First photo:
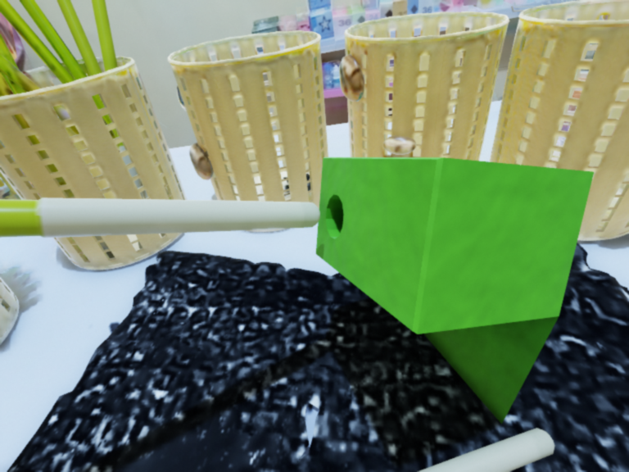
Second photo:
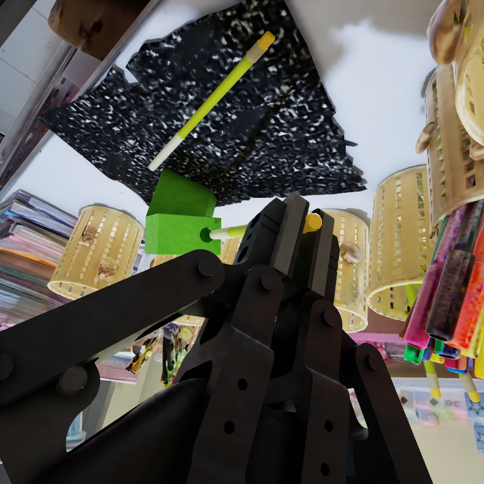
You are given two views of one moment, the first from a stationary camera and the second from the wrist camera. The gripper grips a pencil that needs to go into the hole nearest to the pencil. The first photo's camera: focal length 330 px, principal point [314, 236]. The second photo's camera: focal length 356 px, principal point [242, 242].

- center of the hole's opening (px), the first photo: [334, 216]
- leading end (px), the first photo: [315, 214]
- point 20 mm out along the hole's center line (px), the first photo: [266, 215]
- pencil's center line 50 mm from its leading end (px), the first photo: [120, 216]
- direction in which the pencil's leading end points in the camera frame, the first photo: [0.84, -0.04, 0.54]
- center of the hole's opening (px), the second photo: [207, 234]
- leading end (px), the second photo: [213, 234]
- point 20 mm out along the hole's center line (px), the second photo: [217, 234]
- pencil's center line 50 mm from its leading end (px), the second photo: [228, 233]
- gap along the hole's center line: 4.4 mm
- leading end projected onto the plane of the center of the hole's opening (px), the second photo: [211, 235]
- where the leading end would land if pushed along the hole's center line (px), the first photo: [329, 215]

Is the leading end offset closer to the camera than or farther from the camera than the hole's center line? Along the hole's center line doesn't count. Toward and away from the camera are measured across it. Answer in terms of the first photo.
farther

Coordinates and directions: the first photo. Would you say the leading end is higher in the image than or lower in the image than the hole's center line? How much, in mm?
higher, 0.5 mm

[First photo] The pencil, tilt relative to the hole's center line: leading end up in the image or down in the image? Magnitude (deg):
up, 1 degree

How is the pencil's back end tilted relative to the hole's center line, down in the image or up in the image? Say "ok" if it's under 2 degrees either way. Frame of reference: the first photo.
ok

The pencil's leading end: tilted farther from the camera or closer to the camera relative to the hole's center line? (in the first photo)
farther

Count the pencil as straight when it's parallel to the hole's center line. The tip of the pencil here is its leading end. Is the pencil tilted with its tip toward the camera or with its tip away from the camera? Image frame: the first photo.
It's tilted 13° with its tip away from the camera.
